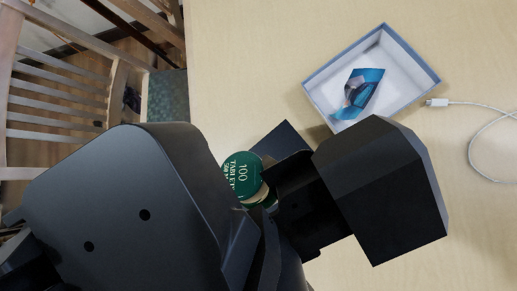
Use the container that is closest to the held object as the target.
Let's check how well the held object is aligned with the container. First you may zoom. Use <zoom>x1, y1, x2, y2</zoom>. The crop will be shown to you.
<zoom>200, 130, 300, 230</zoom>
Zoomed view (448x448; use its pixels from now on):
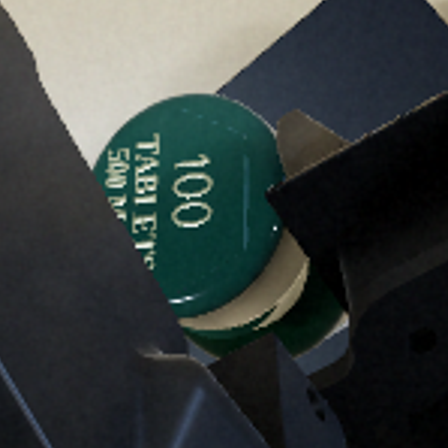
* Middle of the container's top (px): (218, 265)
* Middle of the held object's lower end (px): (219, 222)
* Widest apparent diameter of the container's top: 146 px
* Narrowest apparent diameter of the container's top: 135 px
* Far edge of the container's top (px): (151, 275)
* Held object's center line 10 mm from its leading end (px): (196, 209)
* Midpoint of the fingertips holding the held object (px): (197, 195)
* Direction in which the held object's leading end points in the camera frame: [0.37, 0.34, 0.86]
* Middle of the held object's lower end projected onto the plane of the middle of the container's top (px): (264, 218)
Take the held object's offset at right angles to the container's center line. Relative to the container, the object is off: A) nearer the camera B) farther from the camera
A
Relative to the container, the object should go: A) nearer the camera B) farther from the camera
B
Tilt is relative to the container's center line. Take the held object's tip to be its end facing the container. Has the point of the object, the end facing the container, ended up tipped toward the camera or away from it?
Toward the camera
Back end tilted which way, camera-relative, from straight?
Away from the camera.
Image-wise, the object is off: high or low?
High
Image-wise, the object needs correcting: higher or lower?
Lower
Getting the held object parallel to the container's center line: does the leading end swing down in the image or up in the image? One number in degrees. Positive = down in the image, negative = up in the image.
-15
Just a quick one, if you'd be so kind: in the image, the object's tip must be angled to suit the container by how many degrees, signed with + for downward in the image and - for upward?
-15°
